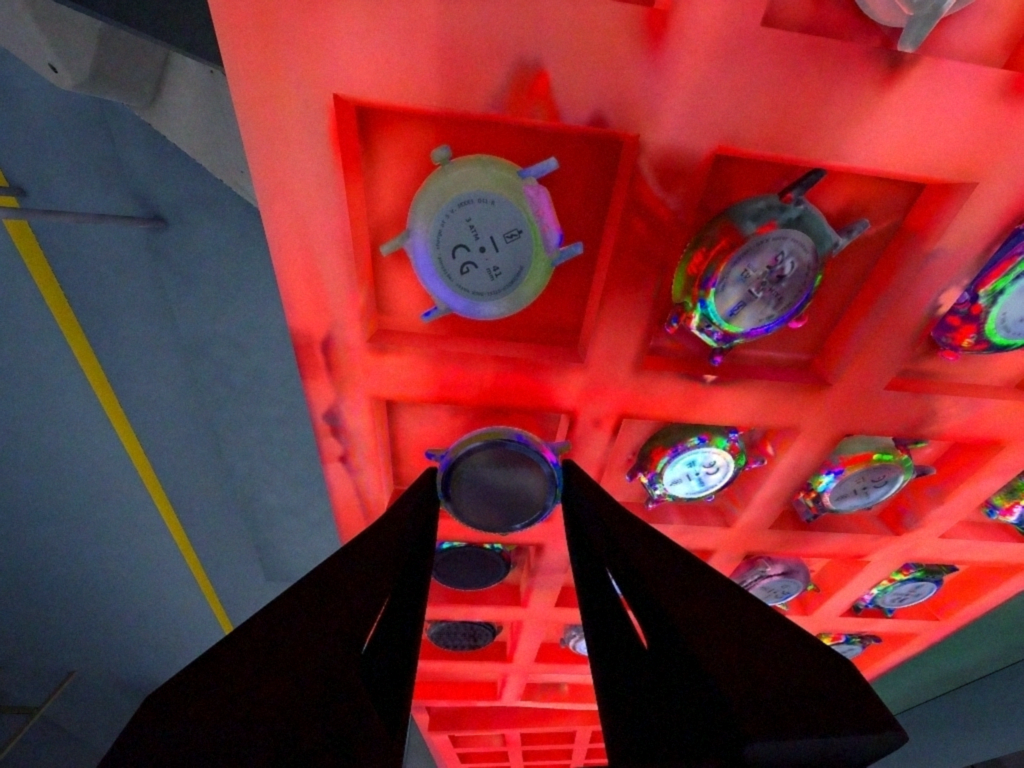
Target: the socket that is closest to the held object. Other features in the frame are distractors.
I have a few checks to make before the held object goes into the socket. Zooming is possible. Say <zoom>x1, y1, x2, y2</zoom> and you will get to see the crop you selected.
<zoom>370, 240, 830, 700</zoom>
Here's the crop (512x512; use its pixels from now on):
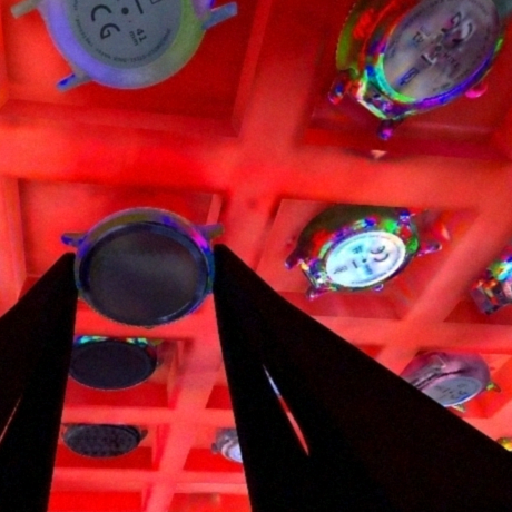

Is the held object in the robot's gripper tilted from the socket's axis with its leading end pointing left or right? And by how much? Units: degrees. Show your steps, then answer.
Leading end at [145, 255]
10 mm back along its center line: [144, 276]
If it were straight, that would be at [144, 279]
The difference has a component of 0.4 px left
At about 3.31 px/mm, that's 0.4 / 3.31 = 0.1 mm
Its tail end leans asin(0.1 / 10) = 1° that way, so its leading end points right
Answer: 1 degree right

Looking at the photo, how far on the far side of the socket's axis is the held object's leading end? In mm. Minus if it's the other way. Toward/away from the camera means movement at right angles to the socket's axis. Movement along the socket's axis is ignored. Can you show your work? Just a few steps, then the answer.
Leading end at [145, 255], socket at [110, 251]
Gap along the axis ≈ 5.6 mm
Pushed straight in, it lands at [145, 243]
Its miss has a component of 10.9 px toward the camera
Scale that way ≈ 2.15 px/mm
Offset = 10.9 / 2.15 = 5.1 mm
Answer: -5.1

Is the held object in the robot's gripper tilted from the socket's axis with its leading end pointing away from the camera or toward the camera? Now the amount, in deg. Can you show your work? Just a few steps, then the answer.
If it were straight, the held object would be seen about 45° from end-on
It's seen about 37° from end-on
Its tail end leans 45 - 37 = 8° toward the camera, so its leading end points away from the camera
Answer: 8 degrees away

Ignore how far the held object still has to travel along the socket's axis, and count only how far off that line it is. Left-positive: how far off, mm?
-11.5 mm

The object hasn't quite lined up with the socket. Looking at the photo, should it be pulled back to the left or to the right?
It should be pulled back to the left.
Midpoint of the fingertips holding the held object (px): [144, 263]
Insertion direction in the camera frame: [-0.02, -0.51, 0.86]
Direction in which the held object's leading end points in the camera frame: [-0.02, -0.38, 0.92]
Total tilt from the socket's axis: 8 degrees
